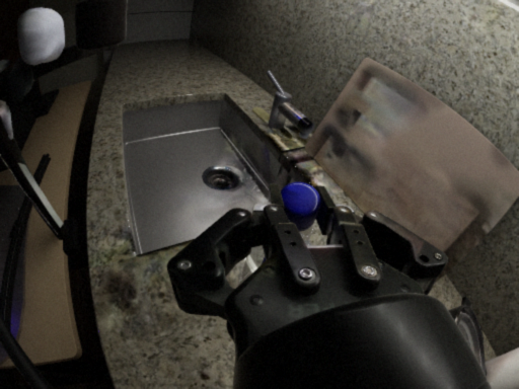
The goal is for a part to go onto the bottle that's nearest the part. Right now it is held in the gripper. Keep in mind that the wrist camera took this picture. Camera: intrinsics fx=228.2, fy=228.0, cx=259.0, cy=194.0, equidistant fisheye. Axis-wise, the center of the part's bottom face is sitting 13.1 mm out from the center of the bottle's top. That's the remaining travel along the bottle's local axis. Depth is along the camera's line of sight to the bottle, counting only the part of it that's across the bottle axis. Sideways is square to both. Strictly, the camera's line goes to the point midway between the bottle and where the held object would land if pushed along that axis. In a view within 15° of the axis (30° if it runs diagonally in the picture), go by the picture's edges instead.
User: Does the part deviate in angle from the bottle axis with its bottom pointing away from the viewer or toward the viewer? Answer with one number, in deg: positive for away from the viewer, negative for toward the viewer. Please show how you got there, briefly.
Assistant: If it were straight, the part would be seen about 44° from end-on
It's seen about 32° from end-on
Its upper end leans 44 - 32 = 12° toward the viewer, so its bottom points away from the viewer
Answer: 12

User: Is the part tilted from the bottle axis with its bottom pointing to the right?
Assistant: yes
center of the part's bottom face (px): [296, 214]
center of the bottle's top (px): [299, 225]
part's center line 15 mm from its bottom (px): [298, 203]
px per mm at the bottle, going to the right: 1.2
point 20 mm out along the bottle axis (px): [308, 209]
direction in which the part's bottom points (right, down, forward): [0.00, 0.59, 0.81]
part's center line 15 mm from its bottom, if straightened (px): [302, 201]
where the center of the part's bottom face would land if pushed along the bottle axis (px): [291, 224]
